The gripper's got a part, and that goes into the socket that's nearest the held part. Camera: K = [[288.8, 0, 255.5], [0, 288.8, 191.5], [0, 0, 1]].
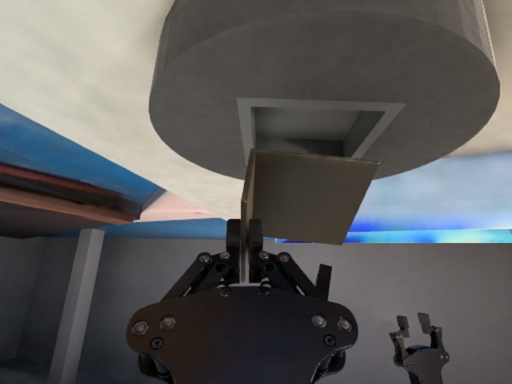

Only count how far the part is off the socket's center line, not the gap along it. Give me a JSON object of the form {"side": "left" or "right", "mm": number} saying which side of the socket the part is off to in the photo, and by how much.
{"side": "left", "mm": 2.0}
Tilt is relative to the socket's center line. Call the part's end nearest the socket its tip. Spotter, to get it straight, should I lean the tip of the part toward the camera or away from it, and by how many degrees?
Toward the camera, 28°
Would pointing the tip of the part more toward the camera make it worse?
No
